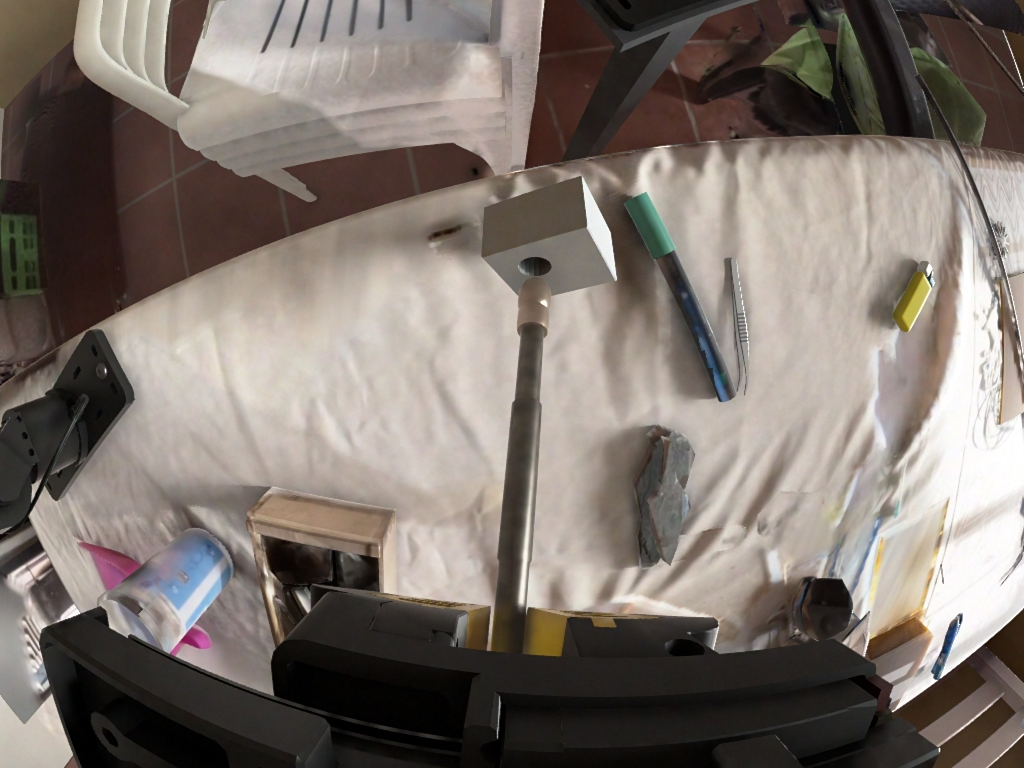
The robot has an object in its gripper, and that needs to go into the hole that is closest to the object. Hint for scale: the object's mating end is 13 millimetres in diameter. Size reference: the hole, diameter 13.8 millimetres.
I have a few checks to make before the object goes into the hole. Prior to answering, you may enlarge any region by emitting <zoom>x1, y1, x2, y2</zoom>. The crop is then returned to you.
<zoom>460, 200, 650, 390</zoom>
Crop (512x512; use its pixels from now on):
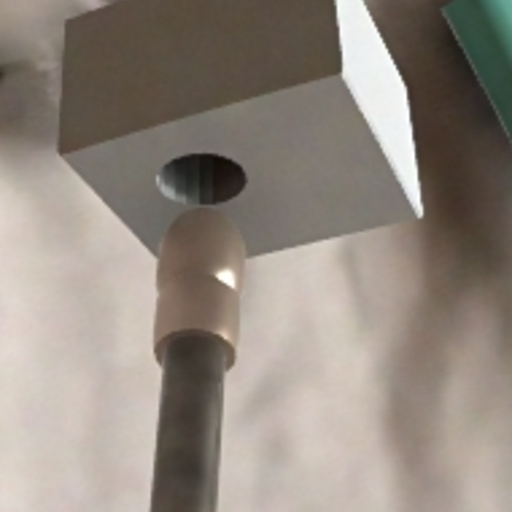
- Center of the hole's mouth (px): (201, 180)
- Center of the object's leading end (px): (204, 225)
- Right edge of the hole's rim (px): (247, 179)
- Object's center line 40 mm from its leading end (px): (189, 438)
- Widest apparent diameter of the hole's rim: 90 px
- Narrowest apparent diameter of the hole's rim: 52 px
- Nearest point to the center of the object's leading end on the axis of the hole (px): (202, 214)
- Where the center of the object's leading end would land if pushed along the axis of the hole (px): (203, 191)
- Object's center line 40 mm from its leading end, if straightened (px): (208, 465)
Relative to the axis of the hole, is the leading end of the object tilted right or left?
Right
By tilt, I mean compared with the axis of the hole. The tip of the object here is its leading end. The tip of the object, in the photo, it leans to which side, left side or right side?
right
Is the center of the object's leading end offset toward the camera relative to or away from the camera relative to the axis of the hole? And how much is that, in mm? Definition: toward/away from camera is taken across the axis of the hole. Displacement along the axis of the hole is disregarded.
Away, 3.0 mm
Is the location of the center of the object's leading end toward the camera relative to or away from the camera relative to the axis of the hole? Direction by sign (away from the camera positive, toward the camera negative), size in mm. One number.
3.0
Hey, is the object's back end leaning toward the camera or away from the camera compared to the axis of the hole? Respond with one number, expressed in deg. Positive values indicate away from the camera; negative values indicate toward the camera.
-11
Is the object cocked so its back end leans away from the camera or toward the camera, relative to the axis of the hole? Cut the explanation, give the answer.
Toward
